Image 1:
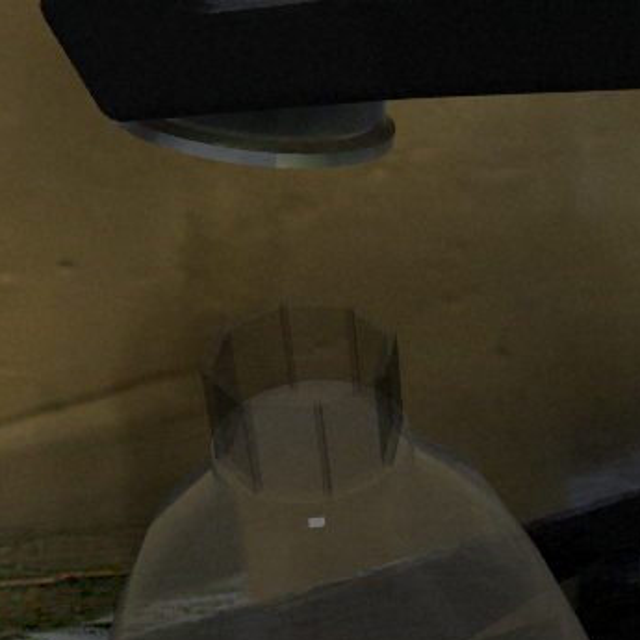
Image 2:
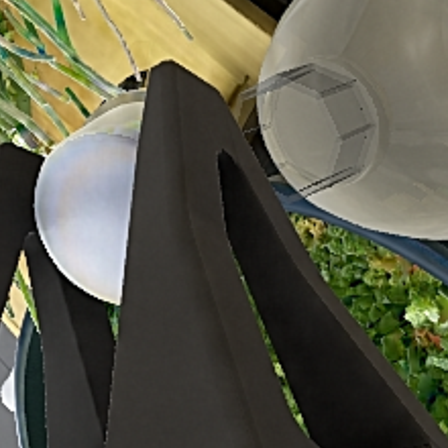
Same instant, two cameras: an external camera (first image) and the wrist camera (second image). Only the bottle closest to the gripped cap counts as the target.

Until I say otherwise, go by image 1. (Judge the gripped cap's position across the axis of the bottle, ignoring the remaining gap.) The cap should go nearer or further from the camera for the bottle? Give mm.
Further, 2.7 mm.

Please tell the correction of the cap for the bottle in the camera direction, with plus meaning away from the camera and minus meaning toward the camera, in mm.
+2.7 mm

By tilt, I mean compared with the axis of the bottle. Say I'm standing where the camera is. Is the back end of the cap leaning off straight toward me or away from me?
Away

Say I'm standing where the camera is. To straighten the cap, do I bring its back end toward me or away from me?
Toward

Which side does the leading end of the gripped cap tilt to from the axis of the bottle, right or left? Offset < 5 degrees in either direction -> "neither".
Left

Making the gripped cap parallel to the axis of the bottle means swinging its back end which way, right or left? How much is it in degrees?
Left, 14 degrees

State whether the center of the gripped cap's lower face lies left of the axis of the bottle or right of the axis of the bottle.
Left

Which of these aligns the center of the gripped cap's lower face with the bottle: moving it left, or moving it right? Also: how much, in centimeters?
Right, 0.21 cm
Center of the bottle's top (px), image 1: [299, 350]
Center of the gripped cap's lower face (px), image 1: [250, 121]
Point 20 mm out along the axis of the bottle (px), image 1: [281, 213]
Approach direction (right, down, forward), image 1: [0.10, 0.82, 0.57]
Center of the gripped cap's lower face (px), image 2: [161, 182]
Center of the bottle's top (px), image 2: [282, 140]
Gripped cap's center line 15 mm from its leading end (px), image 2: [123, 215]
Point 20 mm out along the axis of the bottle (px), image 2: [223, 163]
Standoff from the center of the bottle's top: 3.36 cm
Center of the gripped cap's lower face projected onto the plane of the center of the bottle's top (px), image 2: [267, 140]
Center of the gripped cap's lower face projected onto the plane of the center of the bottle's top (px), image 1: [284, 364]
